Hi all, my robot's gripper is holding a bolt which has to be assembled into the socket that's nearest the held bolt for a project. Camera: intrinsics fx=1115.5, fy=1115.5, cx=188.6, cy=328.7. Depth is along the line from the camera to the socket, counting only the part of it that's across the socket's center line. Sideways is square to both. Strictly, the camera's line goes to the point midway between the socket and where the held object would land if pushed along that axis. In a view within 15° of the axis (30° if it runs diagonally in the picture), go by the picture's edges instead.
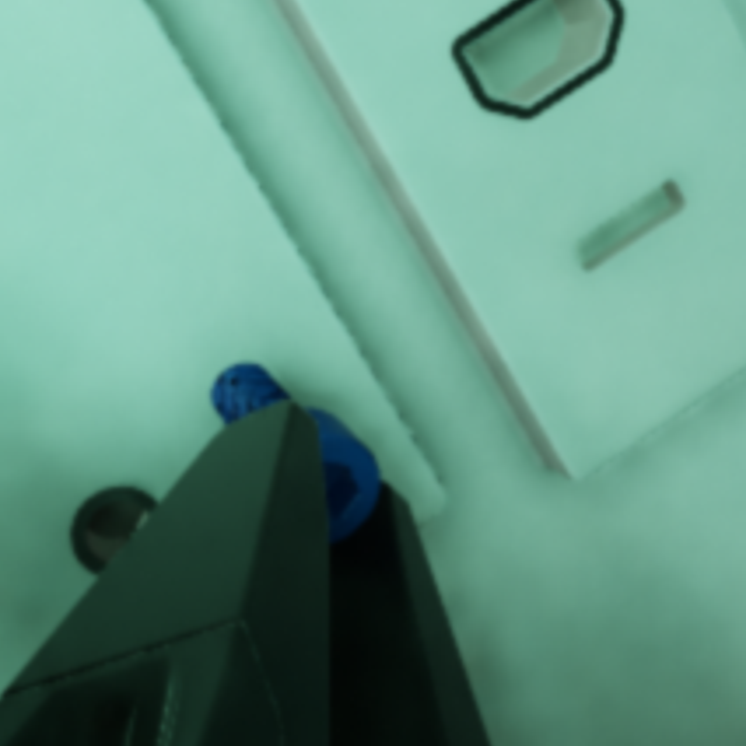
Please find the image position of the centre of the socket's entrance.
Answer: (119, 533)

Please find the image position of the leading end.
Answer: (241, 390)

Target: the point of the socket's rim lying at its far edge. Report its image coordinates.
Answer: (135, 561)

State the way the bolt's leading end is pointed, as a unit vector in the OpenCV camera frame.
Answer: [-0.26, -0.32, 0.91]

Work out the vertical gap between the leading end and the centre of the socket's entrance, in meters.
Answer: 0.0043 m

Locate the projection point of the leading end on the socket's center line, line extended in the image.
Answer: (123, 545)

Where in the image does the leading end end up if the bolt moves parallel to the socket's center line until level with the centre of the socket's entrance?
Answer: (234, 383)

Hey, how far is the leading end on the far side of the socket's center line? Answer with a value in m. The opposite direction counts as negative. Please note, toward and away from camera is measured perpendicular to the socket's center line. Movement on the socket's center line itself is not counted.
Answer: -0.0109

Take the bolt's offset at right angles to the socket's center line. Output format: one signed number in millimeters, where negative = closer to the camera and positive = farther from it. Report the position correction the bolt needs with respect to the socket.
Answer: 10.9

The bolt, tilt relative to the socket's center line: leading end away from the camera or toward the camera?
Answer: Toward

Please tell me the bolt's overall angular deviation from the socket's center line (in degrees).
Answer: 11°
